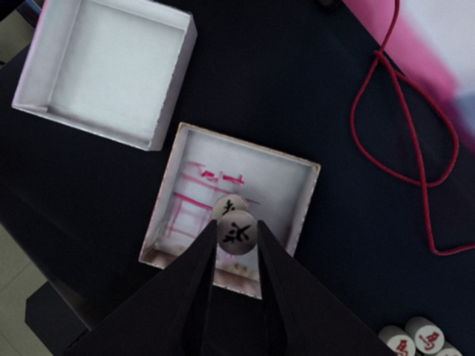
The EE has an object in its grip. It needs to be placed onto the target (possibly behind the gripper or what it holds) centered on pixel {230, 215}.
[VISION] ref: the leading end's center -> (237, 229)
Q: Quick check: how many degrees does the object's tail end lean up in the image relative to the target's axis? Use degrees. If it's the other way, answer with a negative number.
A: -1
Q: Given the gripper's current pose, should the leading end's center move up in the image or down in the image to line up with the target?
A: up
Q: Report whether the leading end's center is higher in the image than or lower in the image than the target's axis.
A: lower
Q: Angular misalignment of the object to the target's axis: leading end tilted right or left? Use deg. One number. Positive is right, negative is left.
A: 0
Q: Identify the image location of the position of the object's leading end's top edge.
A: (237, 209)
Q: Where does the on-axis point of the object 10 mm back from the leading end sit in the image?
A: (237, 234)
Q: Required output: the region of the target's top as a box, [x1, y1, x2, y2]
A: [211, 196, 248, 233]
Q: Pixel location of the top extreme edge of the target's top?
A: (230, 196)
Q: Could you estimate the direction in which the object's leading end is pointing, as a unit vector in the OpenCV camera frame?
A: [0.01, -0.02, 1.00]
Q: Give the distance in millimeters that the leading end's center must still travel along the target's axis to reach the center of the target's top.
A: Hard to tell when looking along the axis: probably 4 to 17 mm. A look from the side would settle it.
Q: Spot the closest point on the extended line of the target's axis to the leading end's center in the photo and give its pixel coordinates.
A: (229, 217)
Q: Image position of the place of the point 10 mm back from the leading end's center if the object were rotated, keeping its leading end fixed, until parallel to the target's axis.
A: (237, 234)
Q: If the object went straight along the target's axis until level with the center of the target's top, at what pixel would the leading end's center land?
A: (237, 226)
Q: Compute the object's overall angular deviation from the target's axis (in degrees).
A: 1°
